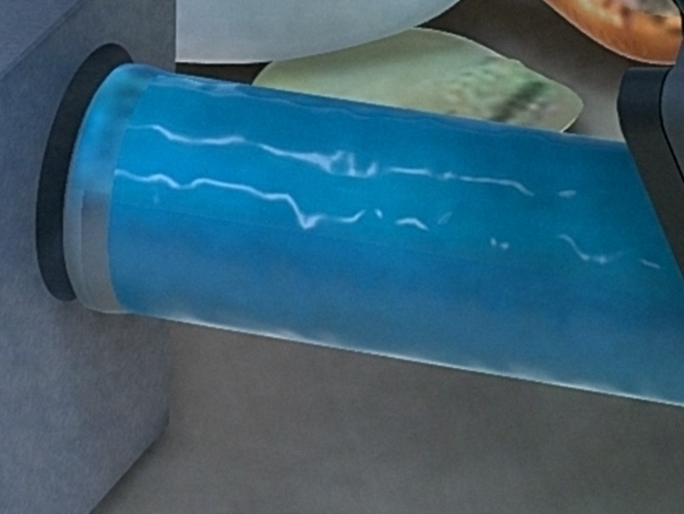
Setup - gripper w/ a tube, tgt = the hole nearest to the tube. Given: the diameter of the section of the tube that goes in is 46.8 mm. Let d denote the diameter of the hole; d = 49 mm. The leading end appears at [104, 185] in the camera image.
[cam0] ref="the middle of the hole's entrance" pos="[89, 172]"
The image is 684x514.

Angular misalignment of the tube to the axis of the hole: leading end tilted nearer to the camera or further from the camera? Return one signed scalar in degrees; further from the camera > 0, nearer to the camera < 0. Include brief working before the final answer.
If it were straight, the tube would be seen about 69° from end-on
It's seen about 71° from end-on
Its back end leans 71 - 69 = 2° further from the camera, so its leading end points nearer to the camera
So: -2
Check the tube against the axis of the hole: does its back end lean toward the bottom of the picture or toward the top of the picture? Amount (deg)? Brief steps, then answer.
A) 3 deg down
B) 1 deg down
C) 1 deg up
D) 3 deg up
Leading end at [104, 185]
50 mm back along its center line: [358, 225]
If it were straight, that would be at [353, 237]
The difference has a component of 11.8 px toward the top of the picture
At about 5.46 px/mm, that's 11.8 / 5.46 = 2.2 mm
Its back end leans asin(2.2 / 50) = 3° that way, so its leading end points toward the bottom of the picture
So: D
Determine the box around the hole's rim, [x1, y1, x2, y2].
[35, 43, 142, 301]
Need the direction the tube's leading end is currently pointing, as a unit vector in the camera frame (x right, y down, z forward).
[-0.94, -0.15, 0.32]
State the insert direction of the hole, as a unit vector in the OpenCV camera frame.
[-0.92, -0.19, 0.35]
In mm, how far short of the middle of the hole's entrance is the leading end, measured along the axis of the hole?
2.9 mm
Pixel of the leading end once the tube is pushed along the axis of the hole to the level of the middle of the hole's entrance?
[89, 182]
